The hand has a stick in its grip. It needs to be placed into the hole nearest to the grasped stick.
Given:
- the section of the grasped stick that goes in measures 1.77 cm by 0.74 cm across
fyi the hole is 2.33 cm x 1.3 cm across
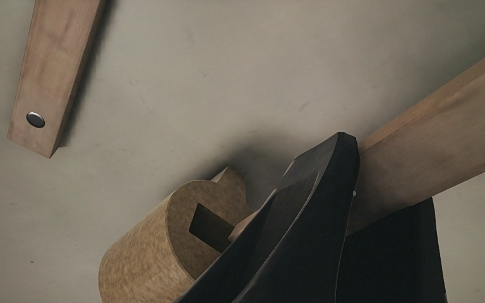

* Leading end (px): (251, 248)
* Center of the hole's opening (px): (220, 234)
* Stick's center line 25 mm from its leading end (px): (295, 223)
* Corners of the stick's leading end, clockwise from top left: (237, 223), (275, 257), (266, 274), (226, 239)
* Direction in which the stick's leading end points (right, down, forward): [-0.50, 0.45, 0.74]
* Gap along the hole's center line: 5 mm
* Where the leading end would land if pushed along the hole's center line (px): (242, 253)
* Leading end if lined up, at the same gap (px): (229, 229)
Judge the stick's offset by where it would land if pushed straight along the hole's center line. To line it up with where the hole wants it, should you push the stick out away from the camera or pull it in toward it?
Pull in
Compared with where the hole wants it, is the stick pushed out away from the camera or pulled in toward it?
Pushed out
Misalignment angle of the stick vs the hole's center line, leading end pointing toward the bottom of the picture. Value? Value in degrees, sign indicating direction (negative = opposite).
0
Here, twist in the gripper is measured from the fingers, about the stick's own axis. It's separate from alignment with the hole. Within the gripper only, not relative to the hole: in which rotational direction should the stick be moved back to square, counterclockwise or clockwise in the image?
Counterclockwise
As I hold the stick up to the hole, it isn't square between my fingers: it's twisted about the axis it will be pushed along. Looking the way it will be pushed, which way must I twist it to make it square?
Counterclockwise
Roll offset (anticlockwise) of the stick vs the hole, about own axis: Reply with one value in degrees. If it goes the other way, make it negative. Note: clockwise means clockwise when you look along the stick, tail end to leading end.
-13
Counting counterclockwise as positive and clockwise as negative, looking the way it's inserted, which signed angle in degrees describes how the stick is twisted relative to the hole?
-13°
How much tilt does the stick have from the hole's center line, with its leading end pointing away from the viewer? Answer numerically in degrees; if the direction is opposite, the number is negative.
12
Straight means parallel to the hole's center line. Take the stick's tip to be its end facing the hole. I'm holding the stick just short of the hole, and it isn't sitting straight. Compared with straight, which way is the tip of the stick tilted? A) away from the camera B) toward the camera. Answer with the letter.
A
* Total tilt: 12 degrees
